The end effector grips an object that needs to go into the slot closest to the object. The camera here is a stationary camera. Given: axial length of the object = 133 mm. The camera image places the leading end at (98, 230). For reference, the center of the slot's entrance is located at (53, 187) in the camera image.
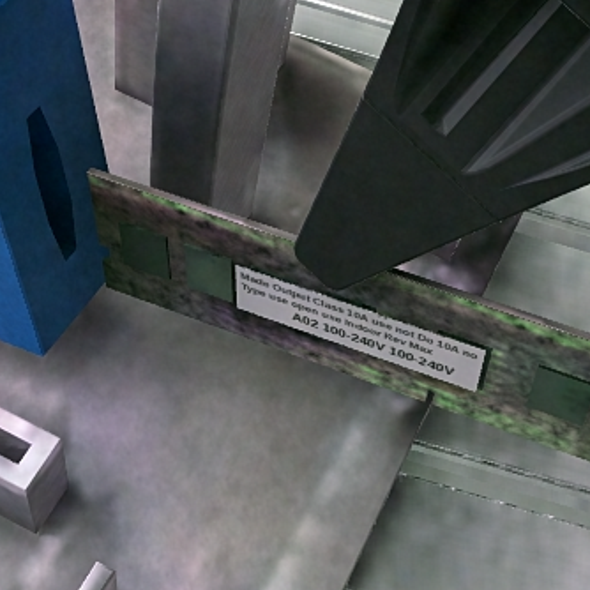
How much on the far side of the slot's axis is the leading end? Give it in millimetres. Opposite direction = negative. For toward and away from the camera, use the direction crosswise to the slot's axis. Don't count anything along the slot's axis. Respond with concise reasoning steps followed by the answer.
Leading end at (98, 230), slot at (53, 187)
Gap along the axis ≈ 8.3 mm
Pushed straight in, it lands at (63, 218)
Its miss has a component of 18.9 px to the far side
Scale that way ≈ 2.81 px/mm
Offset = 18.9 / 2.81 = 6.7 mm
=> 6.7
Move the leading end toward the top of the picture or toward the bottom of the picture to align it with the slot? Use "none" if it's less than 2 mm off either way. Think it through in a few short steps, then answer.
Leading end at (98, 230), slot at (53, 187)
Gap along the axis ≈ 8.3 mm
Pushed straight in, it lands at (63, 218)
Its miss has a component of 26.4 px toward the bottom of the picture
Scale that way ≈ 5.13 px/mm
Offset = 26.4 / 5.13 = 5.1 mm
=> Up
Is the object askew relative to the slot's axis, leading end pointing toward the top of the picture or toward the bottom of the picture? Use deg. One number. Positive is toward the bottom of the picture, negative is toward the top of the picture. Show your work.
Leading end at (98, 230)
50 mm back along its center line: (334, 312)
If it were straight, that would be at (330, 307)
The difference has a component of 3.5 px toward the bottom of the picture
At about 5.47 px/mm, that's 3.5 / 5.47 = 0.6 mm
Its back end leans asin(0.6 / 50) = 1° that way, so its leading end points toward the top of the picture
=> -1
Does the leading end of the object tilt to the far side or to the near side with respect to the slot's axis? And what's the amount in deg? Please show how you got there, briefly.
If it were straight, the object would be seen about 60° from end-on
It's seen about 64° from end-on
Its back end leans 64 - 60 = 4° to the far side, so its leading end points to the near side
=> 4° to the near side
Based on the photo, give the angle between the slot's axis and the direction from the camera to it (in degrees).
57
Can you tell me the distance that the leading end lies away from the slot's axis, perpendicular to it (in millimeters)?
8.5
